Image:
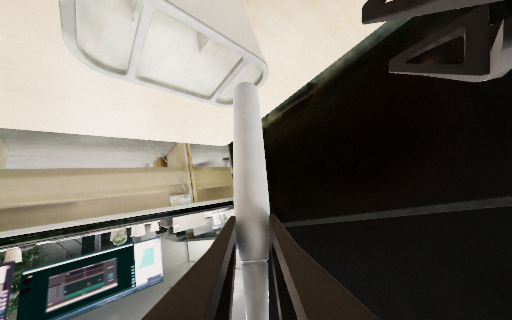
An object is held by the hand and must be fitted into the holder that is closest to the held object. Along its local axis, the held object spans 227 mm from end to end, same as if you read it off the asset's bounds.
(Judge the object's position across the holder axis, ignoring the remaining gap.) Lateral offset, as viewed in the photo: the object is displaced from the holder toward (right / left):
Right
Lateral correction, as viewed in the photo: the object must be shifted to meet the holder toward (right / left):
Left
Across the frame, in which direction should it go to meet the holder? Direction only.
left
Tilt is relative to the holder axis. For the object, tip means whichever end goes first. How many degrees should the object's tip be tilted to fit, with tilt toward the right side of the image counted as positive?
-7.7°
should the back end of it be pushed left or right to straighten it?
right
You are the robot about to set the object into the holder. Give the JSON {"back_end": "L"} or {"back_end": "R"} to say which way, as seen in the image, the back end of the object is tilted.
{"back_end": "L"}
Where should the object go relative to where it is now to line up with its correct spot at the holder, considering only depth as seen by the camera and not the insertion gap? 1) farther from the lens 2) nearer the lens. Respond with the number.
1
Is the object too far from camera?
No
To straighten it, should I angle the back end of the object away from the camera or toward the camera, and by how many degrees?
Away from the camera, 14.2 degrees
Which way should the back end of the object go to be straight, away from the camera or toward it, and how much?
Away from the camera, 14.2 degrees.
